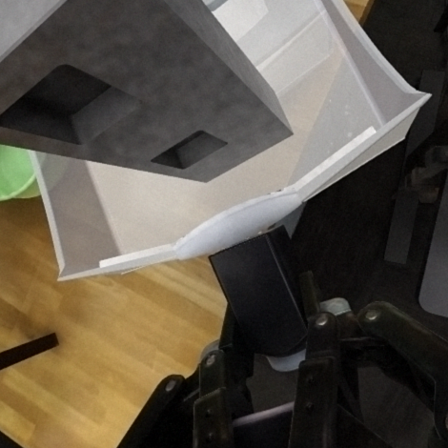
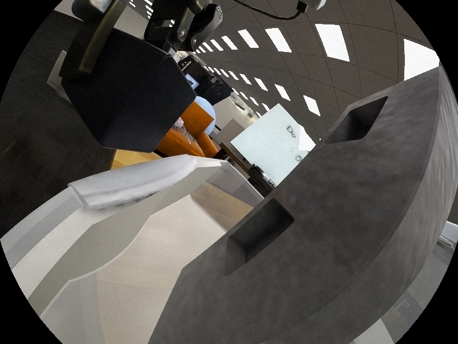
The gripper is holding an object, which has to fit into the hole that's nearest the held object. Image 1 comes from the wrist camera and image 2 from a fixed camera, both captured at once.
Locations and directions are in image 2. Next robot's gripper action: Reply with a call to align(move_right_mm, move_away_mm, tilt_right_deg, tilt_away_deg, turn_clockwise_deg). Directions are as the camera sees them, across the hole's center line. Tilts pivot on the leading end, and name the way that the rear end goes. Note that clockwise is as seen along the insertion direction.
align(-5.2, 16.1, 5, -4, 0)

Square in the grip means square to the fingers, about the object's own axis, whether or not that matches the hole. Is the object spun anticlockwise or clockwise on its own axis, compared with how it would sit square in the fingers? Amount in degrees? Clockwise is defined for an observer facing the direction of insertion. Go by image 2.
Anticlockwise, 8°

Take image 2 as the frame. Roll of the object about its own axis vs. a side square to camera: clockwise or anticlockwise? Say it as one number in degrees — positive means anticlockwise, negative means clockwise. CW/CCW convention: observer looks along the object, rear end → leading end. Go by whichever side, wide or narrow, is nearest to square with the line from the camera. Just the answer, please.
-5

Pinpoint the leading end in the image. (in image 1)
(247, 239)

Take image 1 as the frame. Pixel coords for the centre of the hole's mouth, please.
(191, 151)

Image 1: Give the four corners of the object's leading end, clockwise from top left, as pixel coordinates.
(205, 257), (231, 244), (284, 223), (268, 232)

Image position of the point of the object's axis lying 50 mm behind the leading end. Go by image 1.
(283, 325)

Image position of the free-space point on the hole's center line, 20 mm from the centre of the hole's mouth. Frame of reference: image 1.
(203, 181)

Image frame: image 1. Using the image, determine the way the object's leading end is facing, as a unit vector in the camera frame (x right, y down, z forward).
[-0.38, -0.92, 0.01]

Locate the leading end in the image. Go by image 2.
(156, 114)

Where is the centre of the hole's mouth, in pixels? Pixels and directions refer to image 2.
(253, 232)

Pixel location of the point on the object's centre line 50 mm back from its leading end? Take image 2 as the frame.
(103, 68)

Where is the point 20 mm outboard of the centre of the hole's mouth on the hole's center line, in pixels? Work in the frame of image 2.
(223, 202)

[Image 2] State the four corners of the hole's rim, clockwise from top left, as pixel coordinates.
(227, 238), (273, 197), (296, 219), (224, 278)

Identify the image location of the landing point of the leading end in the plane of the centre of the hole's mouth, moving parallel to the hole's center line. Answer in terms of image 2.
(274, 234)

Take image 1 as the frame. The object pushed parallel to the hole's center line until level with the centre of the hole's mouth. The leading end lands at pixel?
(204, 136)
